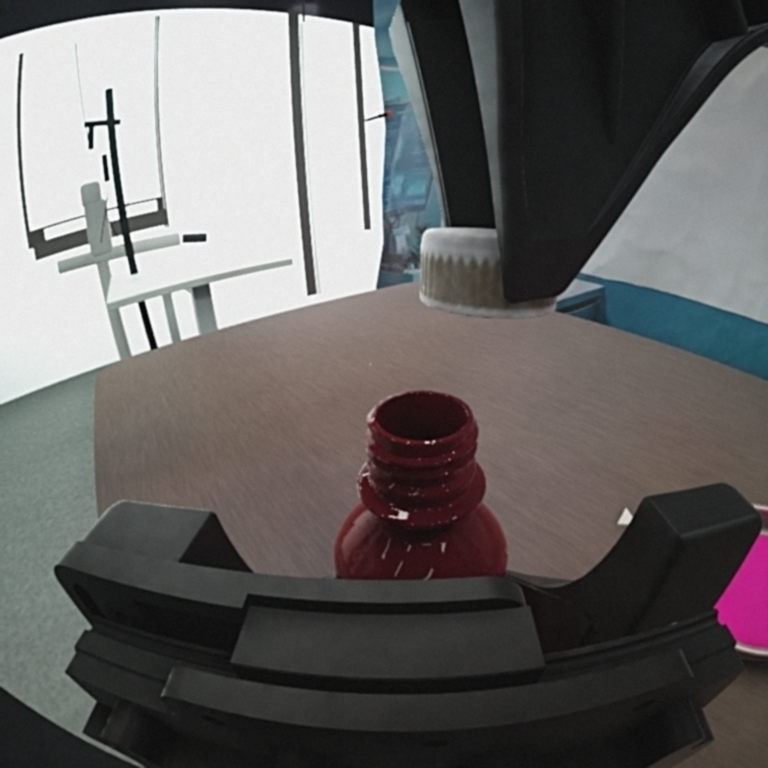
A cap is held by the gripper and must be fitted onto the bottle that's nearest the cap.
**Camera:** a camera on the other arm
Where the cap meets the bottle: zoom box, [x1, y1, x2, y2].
[300, 150, 680, 530]
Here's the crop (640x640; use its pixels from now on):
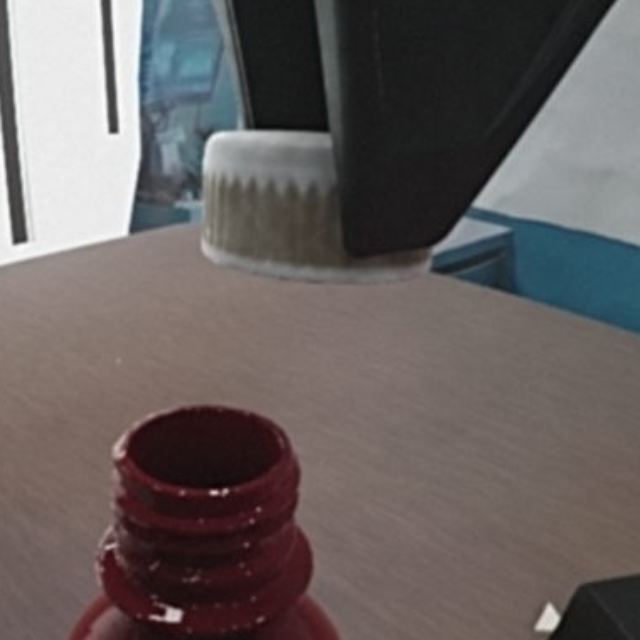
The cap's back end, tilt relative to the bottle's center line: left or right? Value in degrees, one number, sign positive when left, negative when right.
-1.4
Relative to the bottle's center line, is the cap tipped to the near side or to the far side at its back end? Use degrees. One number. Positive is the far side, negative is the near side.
1.3
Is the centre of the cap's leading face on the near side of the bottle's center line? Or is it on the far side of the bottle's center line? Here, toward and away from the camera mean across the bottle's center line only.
far side
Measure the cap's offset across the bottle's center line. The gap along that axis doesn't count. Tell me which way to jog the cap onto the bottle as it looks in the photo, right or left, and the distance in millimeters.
Left, 14.4 millimeters
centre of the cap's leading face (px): [316, 253]
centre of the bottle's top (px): [205, 444]
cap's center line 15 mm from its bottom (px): [321, 139]
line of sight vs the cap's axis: 77.1°
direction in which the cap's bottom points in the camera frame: [0.02, 0.90, 0.43]
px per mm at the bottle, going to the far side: 3.8
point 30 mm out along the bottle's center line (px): [202, 228]
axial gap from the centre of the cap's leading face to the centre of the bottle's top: 25.4 mm
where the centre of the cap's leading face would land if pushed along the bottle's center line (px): [307, 423]
